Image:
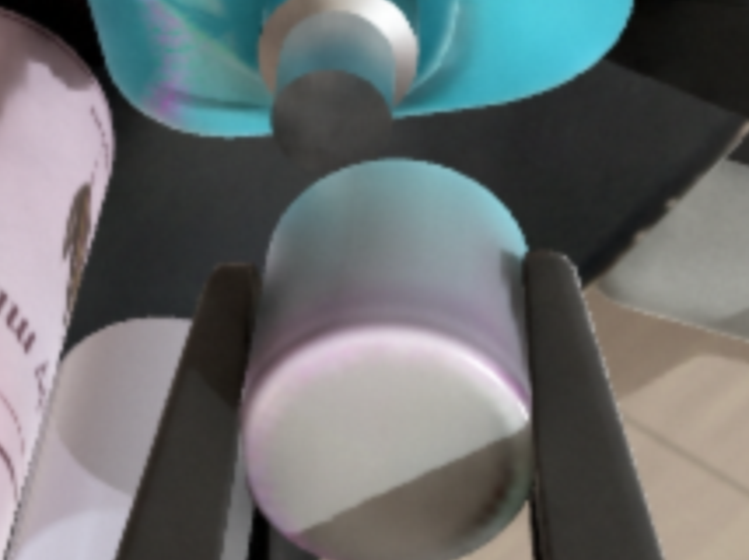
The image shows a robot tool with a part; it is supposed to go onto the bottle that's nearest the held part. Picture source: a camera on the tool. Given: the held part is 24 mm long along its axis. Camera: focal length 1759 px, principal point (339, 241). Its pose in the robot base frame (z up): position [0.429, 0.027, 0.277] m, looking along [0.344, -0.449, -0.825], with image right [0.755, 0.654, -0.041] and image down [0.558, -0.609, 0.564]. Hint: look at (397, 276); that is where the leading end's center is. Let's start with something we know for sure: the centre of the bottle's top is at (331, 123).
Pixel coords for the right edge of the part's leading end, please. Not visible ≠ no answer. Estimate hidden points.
(529, 285)
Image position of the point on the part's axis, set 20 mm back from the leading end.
(388, 423)
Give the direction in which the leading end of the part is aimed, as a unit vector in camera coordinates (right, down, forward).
[0.06, -0.50, 0.87]
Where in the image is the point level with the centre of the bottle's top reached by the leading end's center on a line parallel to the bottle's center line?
(399, 215)
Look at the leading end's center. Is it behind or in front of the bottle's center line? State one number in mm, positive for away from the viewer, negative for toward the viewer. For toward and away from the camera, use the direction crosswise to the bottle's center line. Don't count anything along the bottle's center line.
9
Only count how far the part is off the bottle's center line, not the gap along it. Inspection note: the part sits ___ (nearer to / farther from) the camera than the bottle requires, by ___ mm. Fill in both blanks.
Farther from, 9 mm
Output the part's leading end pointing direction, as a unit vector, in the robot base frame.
[0.07, -0.05, -1.00]
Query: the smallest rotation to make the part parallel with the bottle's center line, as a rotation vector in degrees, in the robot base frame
[3, 4, 0]
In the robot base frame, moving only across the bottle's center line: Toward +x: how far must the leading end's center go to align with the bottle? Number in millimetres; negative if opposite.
-10
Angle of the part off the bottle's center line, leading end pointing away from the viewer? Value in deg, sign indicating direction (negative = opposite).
4.4
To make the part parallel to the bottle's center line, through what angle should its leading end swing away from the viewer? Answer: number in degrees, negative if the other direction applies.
-4.4
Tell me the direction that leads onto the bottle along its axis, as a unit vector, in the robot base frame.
[0.00, 0.00, -1.00]
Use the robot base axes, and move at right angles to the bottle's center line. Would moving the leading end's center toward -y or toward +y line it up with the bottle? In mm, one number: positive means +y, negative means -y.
3
